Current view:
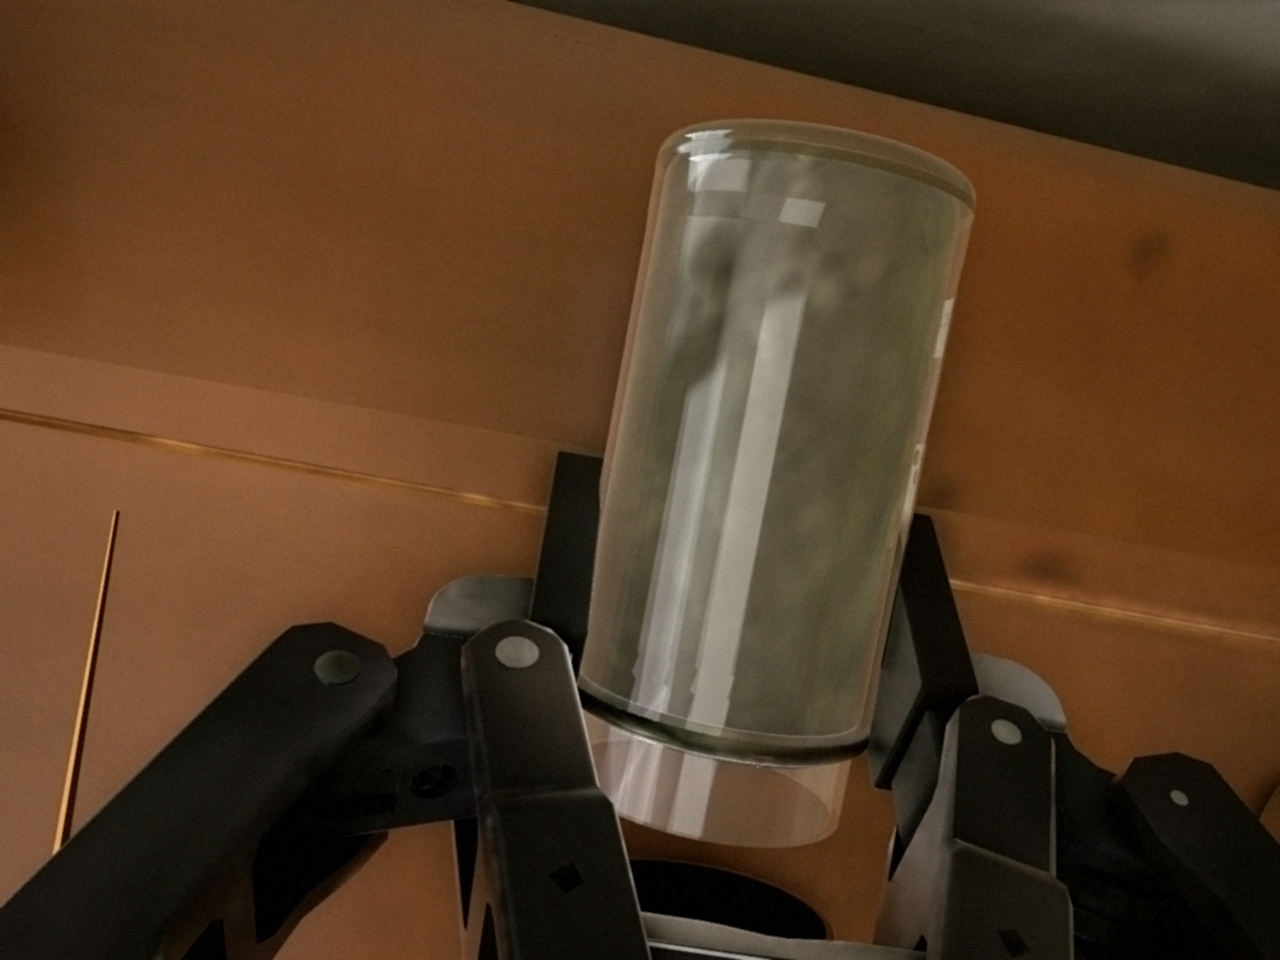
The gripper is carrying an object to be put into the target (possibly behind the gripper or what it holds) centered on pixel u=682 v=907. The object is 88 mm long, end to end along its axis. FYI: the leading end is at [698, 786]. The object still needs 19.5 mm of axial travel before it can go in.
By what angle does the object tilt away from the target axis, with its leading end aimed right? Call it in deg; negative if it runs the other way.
-4
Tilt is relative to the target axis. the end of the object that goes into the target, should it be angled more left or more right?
right
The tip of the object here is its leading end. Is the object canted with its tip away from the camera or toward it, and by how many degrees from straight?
Tip away from the camera, 5°
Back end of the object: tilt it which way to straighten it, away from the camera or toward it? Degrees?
Away from the camera, 5°
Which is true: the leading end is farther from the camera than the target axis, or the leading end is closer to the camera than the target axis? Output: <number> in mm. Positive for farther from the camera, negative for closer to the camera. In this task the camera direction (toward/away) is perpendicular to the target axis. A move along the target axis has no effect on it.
-6.7
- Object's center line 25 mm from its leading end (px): [731, 614]
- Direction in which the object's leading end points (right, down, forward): [-0.18, 0.98, 0.06]
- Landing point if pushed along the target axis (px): [682, 924]
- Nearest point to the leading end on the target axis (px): [697, 775]
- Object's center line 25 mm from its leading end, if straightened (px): [718, 610]
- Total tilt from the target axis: 7°
